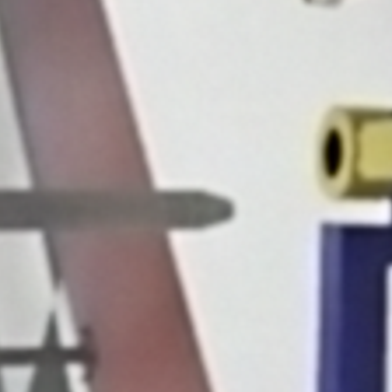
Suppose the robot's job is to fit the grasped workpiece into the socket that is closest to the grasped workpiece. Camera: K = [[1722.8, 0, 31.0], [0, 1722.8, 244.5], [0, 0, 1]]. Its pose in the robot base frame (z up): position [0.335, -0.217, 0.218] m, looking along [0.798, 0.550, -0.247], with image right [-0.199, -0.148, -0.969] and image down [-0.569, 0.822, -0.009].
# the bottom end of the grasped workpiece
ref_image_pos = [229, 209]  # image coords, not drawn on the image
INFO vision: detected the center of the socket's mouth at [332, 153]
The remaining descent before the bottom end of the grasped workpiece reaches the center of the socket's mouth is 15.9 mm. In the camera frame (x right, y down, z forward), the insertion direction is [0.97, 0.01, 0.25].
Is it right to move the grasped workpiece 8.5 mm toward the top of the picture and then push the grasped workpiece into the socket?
No. Tilt the grasped workpiece's tail end 12.0 degrees further from the camera, pivoting on its leading end. Then make that move, and guide it straight in.
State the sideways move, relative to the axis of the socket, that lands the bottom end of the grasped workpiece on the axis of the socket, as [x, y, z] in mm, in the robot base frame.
[4.6, -7.2, 0.0]
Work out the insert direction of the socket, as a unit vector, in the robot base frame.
[0.00, 0.00, -1.00]
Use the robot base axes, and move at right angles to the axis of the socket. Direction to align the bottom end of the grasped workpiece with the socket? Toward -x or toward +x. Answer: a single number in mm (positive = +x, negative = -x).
4.6
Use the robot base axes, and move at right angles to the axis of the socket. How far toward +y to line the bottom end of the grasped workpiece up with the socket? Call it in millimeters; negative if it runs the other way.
-7.2
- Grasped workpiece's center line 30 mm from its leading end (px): [43, 210]
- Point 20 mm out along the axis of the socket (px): [203, 150]
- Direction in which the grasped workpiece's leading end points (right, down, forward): [0.90, -0.01, 0.44]
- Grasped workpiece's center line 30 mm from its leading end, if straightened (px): [27, 206]
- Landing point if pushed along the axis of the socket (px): [331, 211]
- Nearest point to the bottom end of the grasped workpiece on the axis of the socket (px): [230, 150]
